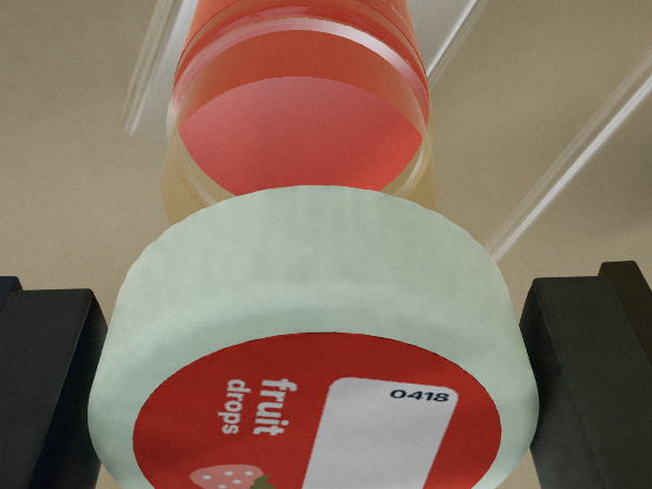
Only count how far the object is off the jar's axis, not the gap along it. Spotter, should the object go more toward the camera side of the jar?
Yes
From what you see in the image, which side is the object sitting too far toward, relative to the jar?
The right
